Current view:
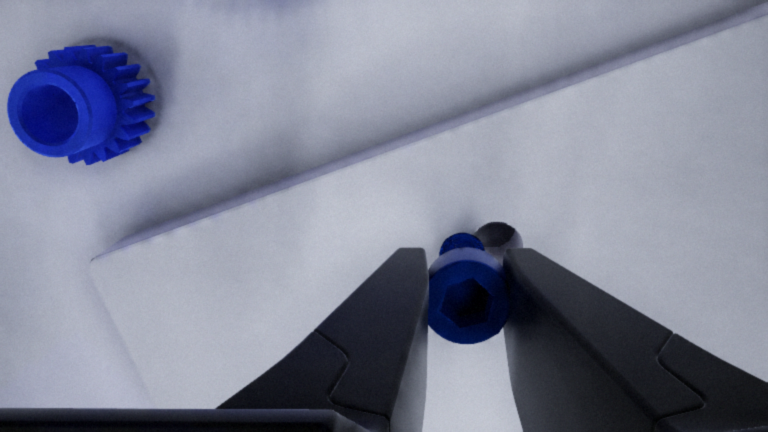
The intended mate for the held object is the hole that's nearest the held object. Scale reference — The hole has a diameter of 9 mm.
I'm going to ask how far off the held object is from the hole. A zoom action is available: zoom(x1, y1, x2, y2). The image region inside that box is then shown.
zoom(400, 150, 590, 340)
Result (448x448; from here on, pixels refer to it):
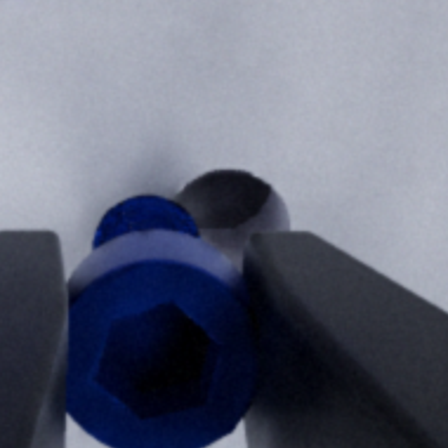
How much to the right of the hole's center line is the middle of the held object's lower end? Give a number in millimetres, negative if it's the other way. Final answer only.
-6.2
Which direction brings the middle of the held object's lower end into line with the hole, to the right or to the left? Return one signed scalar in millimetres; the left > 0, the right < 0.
-6.2
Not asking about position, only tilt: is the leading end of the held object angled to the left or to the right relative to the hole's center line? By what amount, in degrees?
1° left
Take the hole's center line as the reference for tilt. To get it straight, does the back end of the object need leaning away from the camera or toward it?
Away from the camera
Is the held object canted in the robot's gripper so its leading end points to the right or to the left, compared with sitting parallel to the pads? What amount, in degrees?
3° right
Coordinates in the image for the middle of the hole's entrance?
(227, 228)
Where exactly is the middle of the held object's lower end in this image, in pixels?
(146, 245)
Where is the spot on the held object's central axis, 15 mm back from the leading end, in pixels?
(153, 301)
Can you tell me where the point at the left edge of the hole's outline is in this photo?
(167, 235)
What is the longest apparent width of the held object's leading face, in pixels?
109
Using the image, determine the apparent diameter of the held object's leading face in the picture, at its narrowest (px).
102
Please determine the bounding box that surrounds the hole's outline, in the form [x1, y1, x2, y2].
[167, 171, 287, 285]
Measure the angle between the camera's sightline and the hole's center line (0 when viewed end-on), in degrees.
18
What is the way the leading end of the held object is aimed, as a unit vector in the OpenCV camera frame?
[0.08, -0.20, 0.98]
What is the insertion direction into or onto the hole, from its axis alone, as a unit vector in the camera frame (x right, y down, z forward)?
[0.09, -0.27, 0.96]
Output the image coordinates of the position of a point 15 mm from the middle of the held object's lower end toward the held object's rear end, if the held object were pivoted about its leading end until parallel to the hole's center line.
(150, 315)
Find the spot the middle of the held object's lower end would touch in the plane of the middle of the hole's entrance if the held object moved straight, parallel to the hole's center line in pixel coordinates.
(146, 239)
